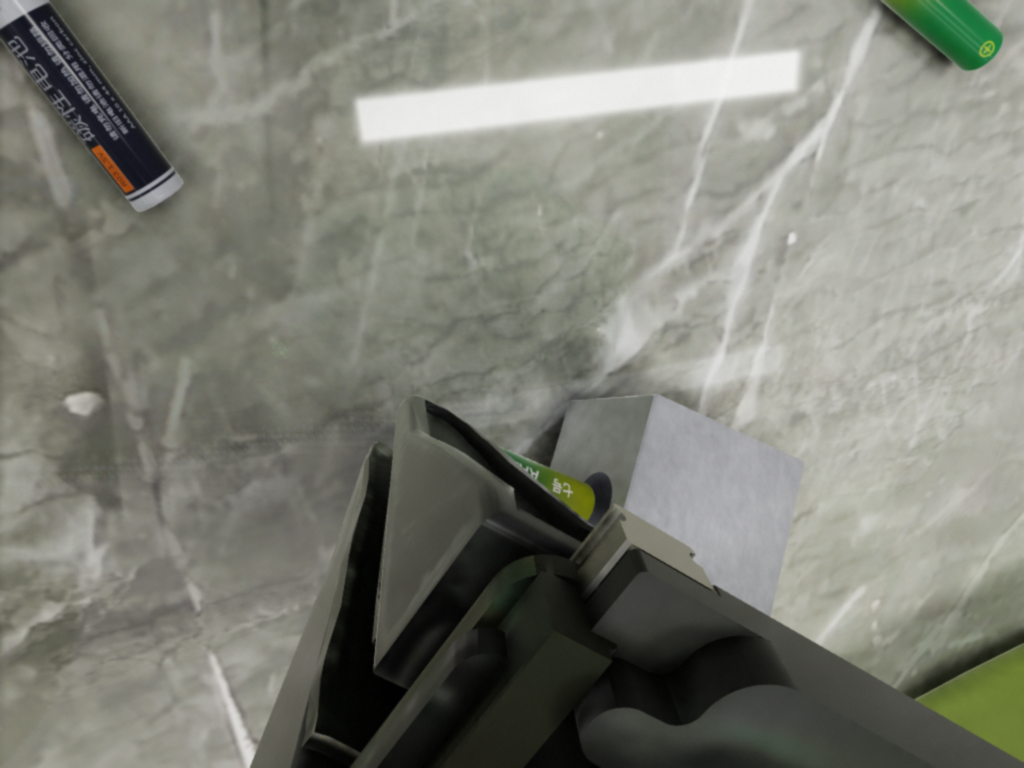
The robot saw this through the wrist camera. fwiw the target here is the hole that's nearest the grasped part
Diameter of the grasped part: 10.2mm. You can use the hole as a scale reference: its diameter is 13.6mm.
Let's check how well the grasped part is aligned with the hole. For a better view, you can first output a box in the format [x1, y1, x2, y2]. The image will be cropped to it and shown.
[500, 430, 640, 570]
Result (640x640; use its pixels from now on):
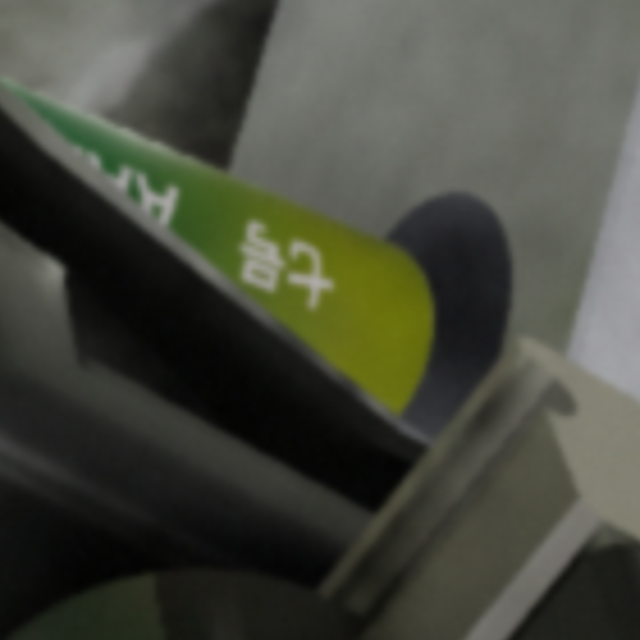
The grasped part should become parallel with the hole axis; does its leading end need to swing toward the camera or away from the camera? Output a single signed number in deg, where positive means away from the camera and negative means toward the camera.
-8
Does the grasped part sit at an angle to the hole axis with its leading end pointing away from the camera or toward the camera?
Away
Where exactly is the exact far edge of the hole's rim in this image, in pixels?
[350, 303]
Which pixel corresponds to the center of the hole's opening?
[421, 328]
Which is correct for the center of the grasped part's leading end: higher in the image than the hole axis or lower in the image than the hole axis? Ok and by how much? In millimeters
1.8 mm lower
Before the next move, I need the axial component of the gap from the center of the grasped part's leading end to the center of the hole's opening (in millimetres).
2.7
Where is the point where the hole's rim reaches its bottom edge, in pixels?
[373, 465]
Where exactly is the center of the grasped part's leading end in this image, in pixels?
[363, 348]
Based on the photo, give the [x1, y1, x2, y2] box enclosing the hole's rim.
[336, 192, 511, 467]
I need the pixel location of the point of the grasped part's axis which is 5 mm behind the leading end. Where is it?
[286, 318]
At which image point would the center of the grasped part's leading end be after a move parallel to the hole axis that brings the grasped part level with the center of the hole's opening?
[408, 365]
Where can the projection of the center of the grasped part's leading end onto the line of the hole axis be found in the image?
[376, 312]
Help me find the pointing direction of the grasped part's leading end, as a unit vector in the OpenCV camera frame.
[0.76, 0.37, 0.54]
